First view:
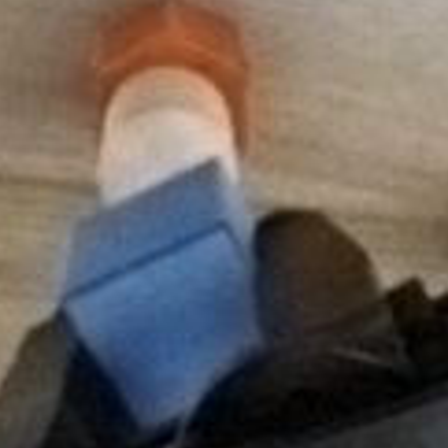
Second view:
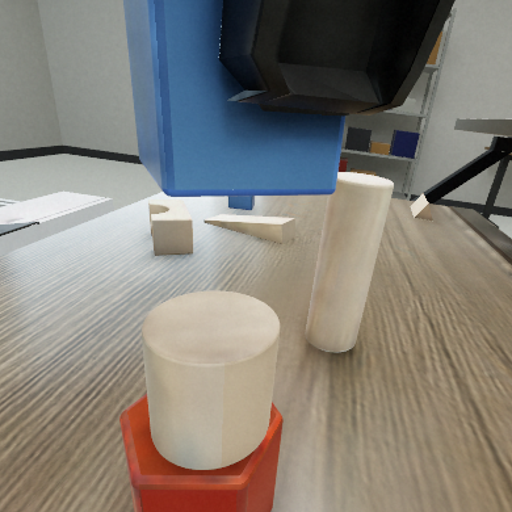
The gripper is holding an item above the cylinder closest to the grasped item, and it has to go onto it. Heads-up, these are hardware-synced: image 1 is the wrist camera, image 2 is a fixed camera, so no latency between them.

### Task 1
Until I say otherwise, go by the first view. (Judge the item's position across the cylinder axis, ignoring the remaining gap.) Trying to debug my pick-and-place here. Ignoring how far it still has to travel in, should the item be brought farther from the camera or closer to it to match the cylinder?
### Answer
Closer
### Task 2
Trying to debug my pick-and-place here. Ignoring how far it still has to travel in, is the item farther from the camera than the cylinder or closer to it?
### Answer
Farther
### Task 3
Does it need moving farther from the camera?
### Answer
No.
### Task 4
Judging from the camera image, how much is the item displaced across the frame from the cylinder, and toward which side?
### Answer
2 mm toward the right
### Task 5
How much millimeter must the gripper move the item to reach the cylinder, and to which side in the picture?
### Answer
2 mm to the left
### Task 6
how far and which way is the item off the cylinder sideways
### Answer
2 mm right
